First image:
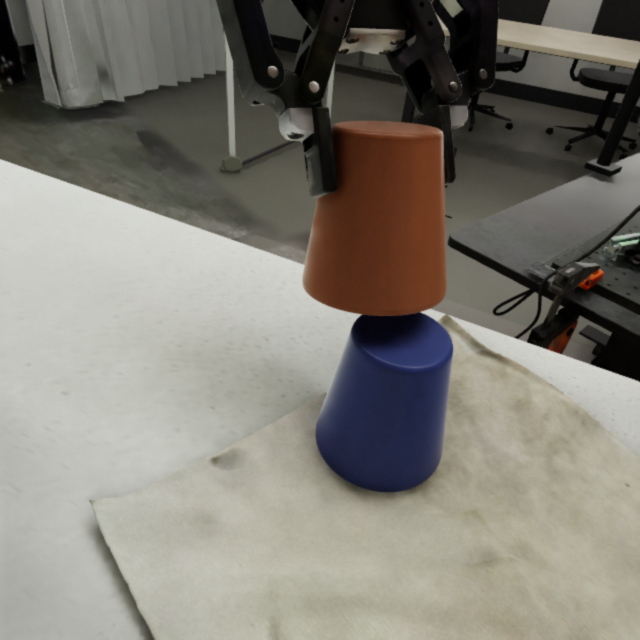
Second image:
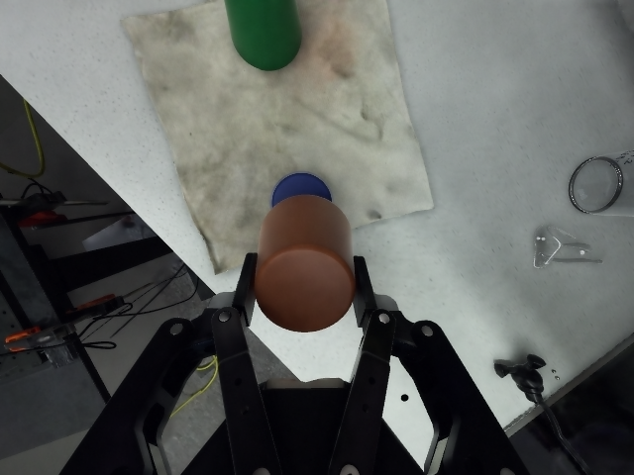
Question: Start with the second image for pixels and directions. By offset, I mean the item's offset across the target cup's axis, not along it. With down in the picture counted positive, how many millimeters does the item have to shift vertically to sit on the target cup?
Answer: -31 mm
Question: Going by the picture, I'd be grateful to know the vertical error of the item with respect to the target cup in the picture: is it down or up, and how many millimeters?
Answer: Down, 31 mm
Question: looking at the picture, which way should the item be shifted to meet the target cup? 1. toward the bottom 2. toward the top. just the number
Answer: 2
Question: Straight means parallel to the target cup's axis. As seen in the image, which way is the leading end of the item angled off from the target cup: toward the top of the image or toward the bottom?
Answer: top
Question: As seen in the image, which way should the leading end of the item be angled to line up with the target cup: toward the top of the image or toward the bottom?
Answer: bottom
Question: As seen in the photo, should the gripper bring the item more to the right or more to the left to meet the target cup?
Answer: It should bring it more to the left.
